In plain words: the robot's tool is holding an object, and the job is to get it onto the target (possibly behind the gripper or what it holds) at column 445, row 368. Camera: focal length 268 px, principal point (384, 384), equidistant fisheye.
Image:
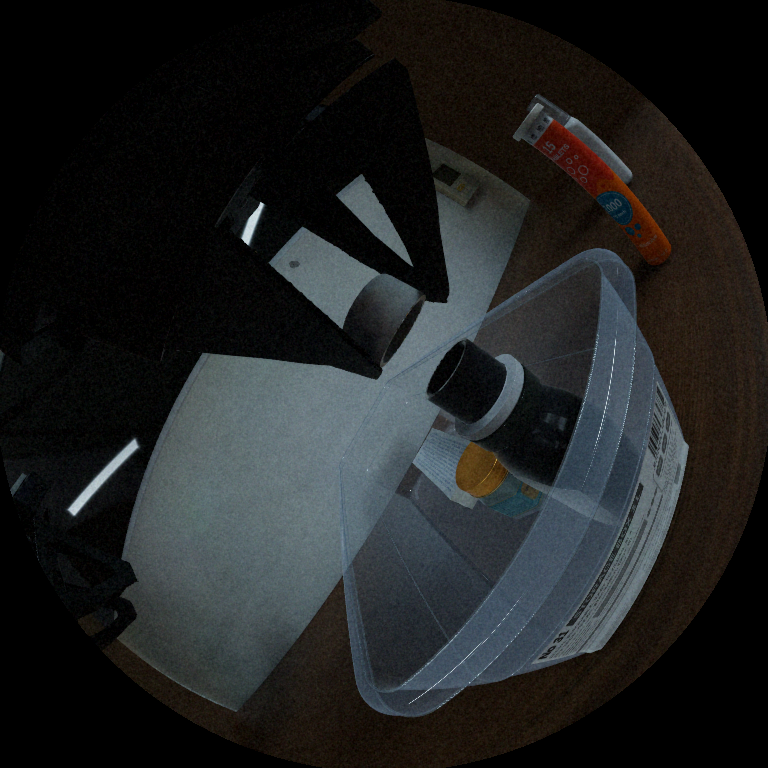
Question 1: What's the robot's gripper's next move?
Swing the object's back end 11.1° towards the camera, pivoting on its leading end. Shift the object 2.5 mm down in the image and 15.0 mm towards the camera. Then guide it straight on.
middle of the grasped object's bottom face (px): (403, 331)
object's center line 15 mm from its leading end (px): (367, 310)
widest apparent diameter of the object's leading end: 86 px
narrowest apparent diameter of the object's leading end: 12 px
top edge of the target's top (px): (465, 337)
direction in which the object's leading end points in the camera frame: [0.84, 0.54, -0.10]
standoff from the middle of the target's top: 15.7 mm
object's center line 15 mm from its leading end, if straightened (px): (366, 309)
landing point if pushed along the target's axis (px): (440, 355)
